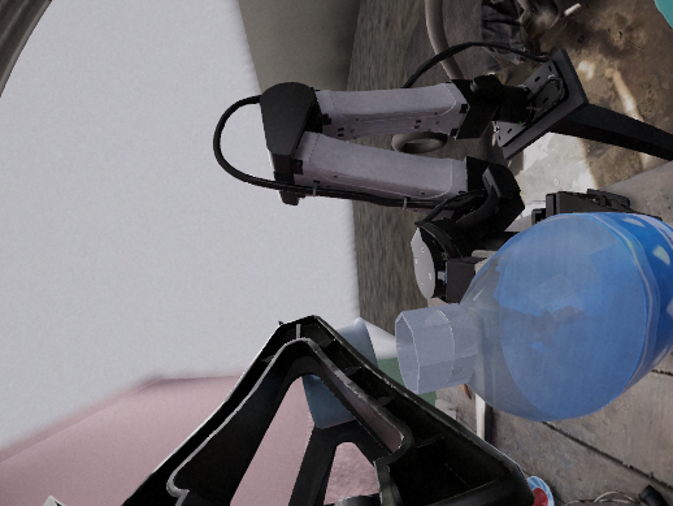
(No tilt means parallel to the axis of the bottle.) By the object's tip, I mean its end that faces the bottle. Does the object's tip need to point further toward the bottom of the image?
Yes
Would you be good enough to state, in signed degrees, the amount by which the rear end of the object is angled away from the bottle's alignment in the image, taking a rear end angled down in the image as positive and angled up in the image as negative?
+5.4°
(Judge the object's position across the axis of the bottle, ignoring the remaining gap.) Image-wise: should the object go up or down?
Up
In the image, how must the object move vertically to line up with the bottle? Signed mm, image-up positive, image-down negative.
+2 mm
